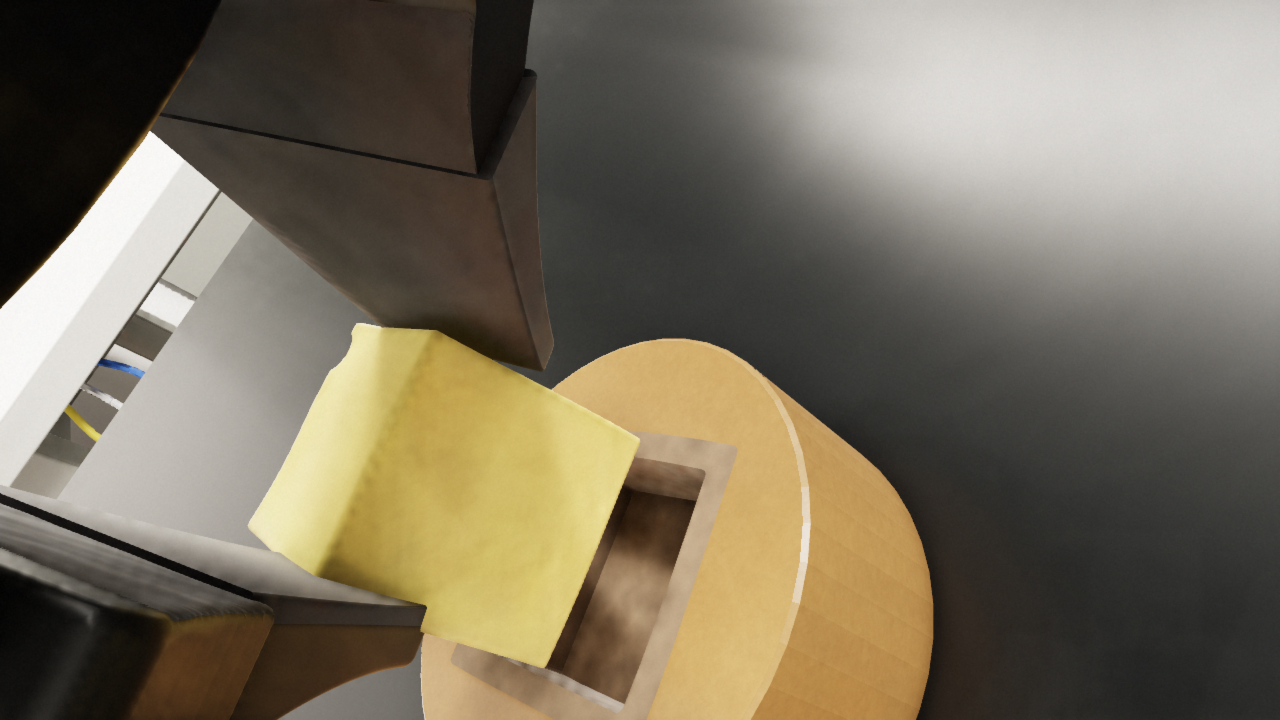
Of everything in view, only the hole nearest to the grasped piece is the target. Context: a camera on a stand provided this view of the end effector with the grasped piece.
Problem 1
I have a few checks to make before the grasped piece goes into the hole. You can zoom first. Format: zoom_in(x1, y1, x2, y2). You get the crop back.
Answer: zoom_in(230, 140, 810, 720)
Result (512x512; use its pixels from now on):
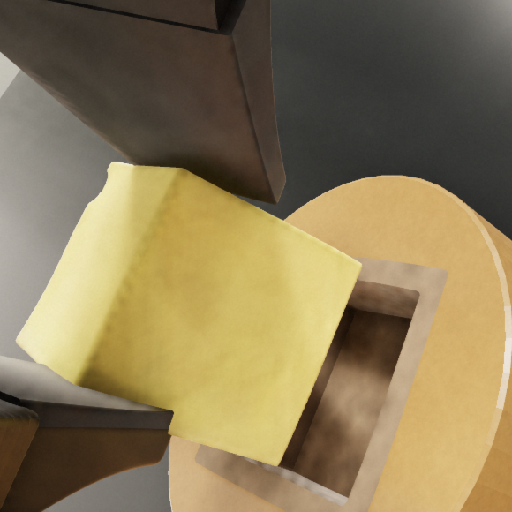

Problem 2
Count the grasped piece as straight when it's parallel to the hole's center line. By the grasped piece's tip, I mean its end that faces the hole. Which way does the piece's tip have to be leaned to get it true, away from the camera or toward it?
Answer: Away

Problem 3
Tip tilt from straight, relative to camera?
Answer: 6° toward the camera.

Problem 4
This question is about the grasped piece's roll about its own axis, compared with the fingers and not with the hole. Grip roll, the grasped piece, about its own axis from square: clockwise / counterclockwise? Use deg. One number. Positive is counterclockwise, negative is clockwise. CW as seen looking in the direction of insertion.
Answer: -6

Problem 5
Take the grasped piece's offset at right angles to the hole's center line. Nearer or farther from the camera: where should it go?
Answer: nearer

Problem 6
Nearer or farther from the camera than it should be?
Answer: farther

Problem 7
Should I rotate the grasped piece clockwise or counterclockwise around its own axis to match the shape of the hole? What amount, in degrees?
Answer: 5° counterclockwise

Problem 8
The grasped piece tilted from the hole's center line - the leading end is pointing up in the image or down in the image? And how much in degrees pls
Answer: 2° up

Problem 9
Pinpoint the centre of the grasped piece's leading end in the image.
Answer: (272, 340)

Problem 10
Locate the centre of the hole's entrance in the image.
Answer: (313, 372)

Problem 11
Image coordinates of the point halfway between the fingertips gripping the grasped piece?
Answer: (155, 293)

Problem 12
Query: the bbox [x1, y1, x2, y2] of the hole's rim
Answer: [215, 269, 423, 508]

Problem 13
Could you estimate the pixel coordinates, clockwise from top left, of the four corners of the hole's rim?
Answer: (288, 269), (423, 289), (346, 508), (215, 445)

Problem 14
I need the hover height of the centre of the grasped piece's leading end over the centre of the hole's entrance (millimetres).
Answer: 10.6

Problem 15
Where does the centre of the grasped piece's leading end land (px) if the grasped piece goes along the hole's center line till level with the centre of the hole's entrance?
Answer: (313, 360)

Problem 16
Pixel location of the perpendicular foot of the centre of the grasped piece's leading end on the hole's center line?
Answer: (271, 352)

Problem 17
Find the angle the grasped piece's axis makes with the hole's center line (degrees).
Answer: 6
